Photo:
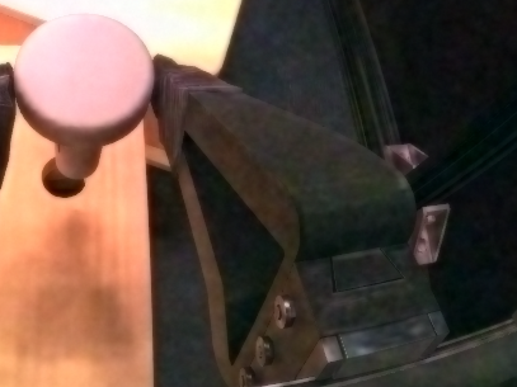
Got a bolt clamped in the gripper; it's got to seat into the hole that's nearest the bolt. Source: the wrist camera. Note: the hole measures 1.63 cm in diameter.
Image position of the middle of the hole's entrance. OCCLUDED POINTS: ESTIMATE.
(64, 176)

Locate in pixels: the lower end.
(77, 160)

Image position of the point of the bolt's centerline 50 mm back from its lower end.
(83, 78)

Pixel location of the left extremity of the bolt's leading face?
(55, 158)

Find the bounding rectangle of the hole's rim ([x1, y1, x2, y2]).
[41, 155, 87, 197]

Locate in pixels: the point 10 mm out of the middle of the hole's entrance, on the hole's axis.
(64, 166)

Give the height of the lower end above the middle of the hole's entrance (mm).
26 mm

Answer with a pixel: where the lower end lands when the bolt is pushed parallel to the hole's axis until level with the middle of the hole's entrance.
(74, 187)

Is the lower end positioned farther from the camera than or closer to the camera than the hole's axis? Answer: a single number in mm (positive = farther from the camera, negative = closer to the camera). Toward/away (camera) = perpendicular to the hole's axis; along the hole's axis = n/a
-4

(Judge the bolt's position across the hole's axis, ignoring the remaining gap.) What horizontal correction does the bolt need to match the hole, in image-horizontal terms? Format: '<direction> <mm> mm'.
left 4 mm

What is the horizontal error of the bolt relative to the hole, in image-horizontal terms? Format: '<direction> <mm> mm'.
right 4 mm

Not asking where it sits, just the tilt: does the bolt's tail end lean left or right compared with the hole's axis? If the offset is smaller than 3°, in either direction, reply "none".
none

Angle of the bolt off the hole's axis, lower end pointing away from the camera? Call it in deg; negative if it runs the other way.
-1
